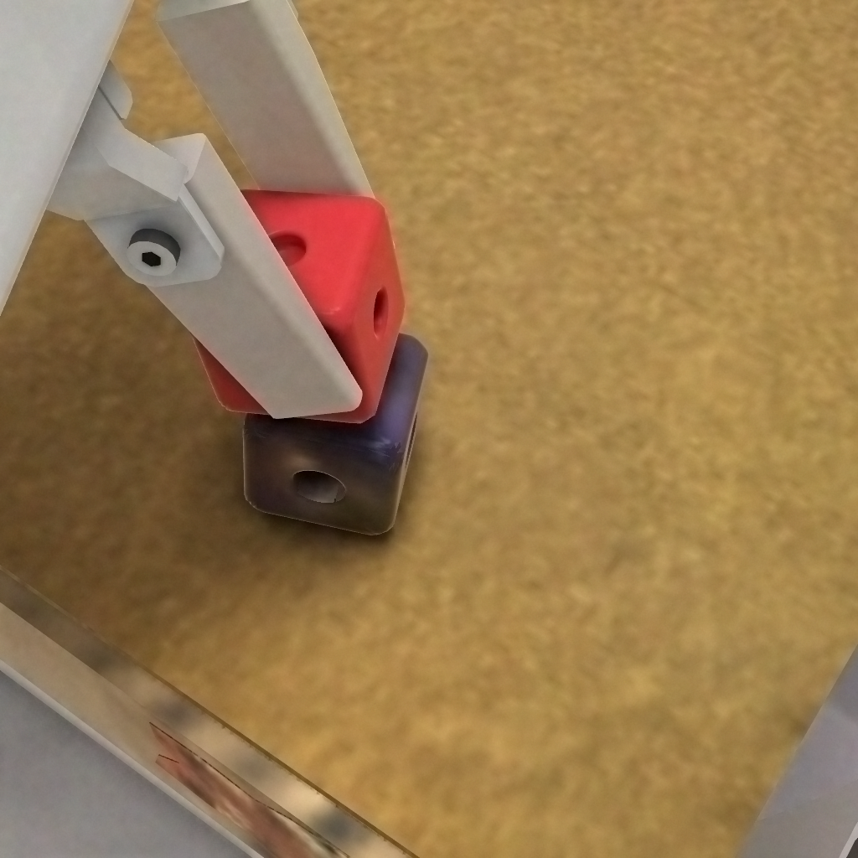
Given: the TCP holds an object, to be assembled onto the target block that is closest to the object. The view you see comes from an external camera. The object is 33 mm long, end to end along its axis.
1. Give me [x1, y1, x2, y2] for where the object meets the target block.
[120, 110, 540, 530]
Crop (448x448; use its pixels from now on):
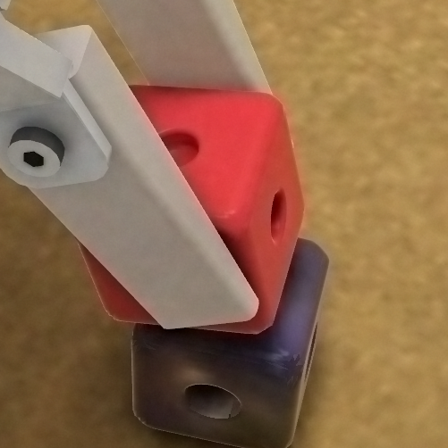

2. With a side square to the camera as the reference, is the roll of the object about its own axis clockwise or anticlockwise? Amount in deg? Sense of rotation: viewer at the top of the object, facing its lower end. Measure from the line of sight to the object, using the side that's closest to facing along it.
28 degrees clockwise

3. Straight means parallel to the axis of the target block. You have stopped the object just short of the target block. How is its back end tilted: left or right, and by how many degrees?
Left, 12°

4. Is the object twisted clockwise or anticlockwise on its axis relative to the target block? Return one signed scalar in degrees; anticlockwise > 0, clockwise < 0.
-1

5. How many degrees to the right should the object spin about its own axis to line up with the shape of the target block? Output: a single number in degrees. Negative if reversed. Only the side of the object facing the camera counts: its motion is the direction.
+1

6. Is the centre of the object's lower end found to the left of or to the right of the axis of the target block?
Left

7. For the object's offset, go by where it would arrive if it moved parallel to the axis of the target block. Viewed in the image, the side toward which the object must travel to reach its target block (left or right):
Right

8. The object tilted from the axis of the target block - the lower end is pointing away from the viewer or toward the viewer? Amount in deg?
1 degree toward

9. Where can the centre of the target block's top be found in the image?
[233, 285]

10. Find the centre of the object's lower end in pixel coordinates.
[209, 265]

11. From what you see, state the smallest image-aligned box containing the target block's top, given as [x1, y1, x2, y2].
[131, 207, 330, 369]

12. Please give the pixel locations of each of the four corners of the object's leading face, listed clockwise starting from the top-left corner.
[153, 196], [308, 208], [270, 340], [107, 324]

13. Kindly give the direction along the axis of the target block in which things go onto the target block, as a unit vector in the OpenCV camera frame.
[-0.09, 0.57, 0.82]

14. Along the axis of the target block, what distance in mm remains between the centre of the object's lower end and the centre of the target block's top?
6 mm

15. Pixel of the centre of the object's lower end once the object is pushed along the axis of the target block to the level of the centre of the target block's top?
[208, 285]
